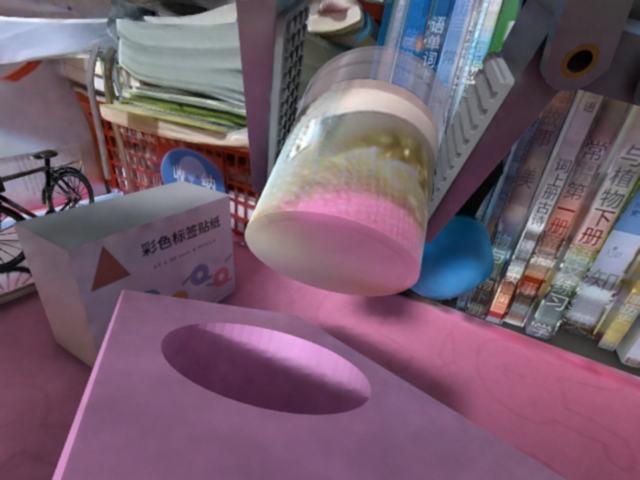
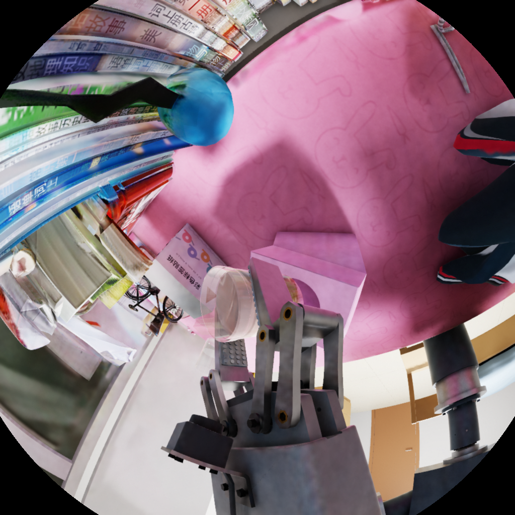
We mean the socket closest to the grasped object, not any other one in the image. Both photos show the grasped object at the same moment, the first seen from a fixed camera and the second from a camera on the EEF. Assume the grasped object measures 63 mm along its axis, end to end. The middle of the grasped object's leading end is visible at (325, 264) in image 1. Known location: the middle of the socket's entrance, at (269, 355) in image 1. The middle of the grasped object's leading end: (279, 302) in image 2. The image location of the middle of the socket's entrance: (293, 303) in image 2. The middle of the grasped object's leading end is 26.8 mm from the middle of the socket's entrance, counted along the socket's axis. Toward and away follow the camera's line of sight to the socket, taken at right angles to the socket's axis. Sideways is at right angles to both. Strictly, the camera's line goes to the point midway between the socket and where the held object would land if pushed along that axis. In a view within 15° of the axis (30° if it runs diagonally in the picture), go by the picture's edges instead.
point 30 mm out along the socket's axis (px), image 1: (297, 245)
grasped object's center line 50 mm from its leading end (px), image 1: (362, 143)
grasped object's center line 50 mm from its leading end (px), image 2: (232, 303)
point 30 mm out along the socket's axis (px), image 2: (277, 315)
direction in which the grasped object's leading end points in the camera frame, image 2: [0.76, 0.12, 0.63]
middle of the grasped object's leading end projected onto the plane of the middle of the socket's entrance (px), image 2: (293, 292)
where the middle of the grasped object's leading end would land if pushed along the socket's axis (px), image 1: (303, 355)
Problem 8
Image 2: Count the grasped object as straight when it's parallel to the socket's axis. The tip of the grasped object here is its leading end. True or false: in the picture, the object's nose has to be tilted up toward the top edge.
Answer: True
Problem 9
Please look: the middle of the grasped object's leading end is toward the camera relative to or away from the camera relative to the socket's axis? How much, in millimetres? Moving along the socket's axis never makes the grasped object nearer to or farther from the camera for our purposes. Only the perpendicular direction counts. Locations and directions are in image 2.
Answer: toward, 8 mm
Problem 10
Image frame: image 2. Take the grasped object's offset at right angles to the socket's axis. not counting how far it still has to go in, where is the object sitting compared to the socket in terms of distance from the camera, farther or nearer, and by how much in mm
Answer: nearer, 8 mm
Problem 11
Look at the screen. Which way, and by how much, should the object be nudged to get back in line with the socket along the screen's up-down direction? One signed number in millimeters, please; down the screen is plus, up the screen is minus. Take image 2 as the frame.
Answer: +8 mm
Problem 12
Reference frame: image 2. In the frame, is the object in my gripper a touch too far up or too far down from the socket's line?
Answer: up
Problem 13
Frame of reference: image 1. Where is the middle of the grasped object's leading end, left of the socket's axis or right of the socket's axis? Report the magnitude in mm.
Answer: right, 9 mm
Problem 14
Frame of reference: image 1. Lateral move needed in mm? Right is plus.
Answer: -9 mm
